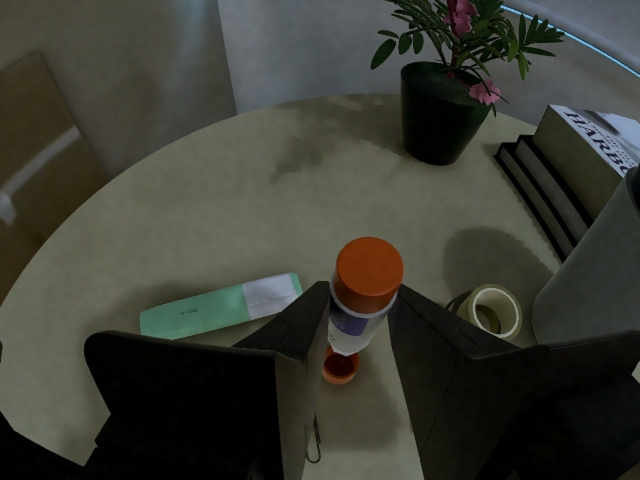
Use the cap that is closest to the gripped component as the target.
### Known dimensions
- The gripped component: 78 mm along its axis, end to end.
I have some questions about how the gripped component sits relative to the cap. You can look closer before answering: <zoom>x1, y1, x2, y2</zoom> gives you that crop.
<zoom>280, 270, 430, 420</zoom>
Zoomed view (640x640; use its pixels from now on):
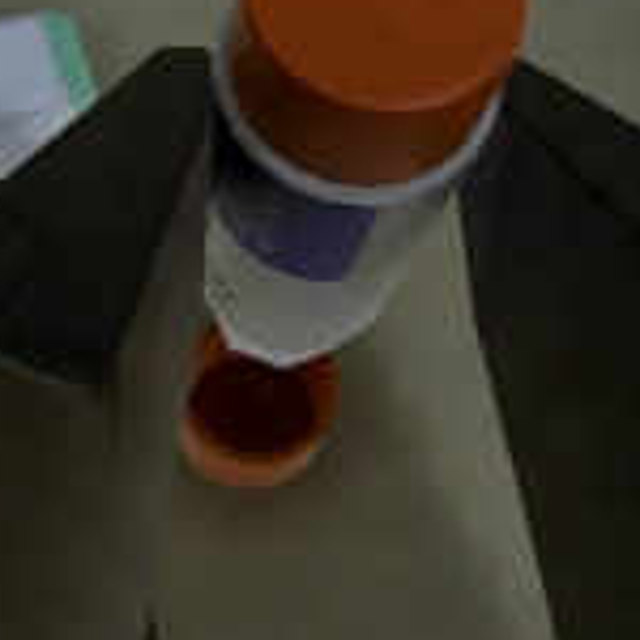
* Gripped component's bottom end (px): (282, 295)
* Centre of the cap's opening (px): (258, 386)
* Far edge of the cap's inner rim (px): (276, 322)
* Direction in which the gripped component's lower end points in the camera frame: [-0.01, 0.53, 0.85]
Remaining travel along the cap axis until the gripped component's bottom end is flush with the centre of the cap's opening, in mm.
Can't tell exactly from nearly end-on: about 22 to 41 mm. A side view would settle it.
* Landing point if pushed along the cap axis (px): (263, 361)
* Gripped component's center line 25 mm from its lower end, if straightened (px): (304, 215)
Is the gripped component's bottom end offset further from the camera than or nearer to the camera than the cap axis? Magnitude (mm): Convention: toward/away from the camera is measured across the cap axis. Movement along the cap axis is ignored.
3.5 mm further
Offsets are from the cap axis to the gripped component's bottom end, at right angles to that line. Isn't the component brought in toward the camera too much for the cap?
No
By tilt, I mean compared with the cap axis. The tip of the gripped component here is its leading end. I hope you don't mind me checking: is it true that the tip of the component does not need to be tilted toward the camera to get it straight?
No
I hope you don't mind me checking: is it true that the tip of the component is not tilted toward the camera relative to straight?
Yes
